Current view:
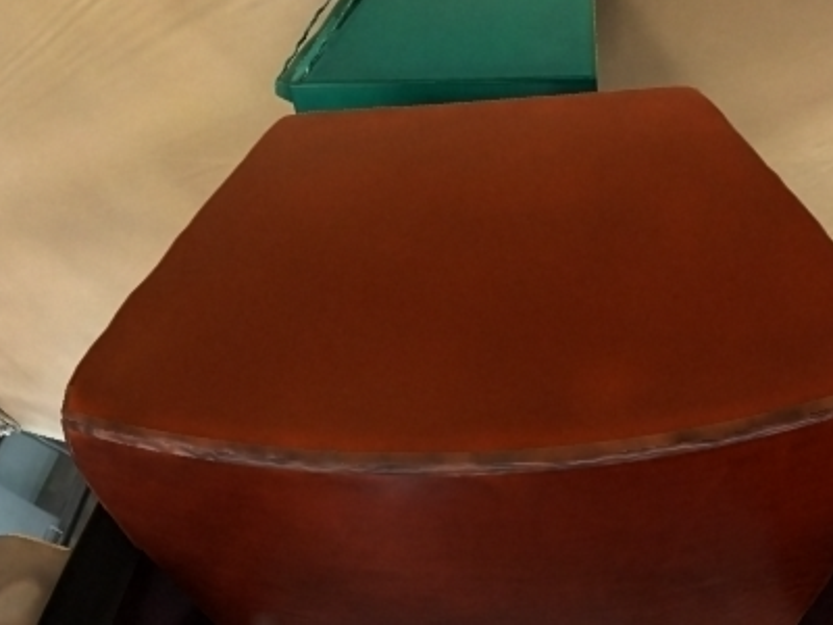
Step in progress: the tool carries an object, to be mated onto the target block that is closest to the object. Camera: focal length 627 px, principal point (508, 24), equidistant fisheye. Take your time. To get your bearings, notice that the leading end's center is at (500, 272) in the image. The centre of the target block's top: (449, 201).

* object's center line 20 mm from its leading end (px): (503, 379)
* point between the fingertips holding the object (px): (501, 379)
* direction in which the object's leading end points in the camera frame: [-0.02, -0.24, 0.97]
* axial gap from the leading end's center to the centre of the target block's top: 15 mm
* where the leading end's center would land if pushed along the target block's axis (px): (511, 196)

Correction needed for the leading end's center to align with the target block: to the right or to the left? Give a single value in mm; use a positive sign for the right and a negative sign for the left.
-9

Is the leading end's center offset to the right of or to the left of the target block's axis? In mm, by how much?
right, 9 mm

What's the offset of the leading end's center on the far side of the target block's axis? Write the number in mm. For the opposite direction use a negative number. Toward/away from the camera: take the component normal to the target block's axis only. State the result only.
-3

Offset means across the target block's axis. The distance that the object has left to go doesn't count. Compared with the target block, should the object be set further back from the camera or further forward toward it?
Further back

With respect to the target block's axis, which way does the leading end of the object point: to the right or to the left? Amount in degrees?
left, 4 deg

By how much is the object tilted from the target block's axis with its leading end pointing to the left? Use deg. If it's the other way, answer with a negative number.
+4

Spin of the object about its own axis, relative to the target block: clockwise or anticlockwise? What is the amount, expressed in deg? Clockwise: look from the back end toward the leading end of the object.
clockwise, 1 deg

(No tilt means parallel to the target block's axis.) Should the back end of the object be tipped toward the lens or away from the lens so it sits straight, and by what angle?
Away from the lens, 16°

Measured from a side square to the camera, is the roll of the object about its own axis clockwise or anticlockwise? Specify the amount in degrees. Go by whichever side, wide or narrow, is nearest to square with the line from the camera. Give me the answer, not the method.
anticlockwise, 3 deg

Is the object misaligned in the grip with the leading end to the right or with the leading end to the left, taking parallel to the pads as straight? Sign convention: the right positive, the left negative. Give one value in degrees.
0
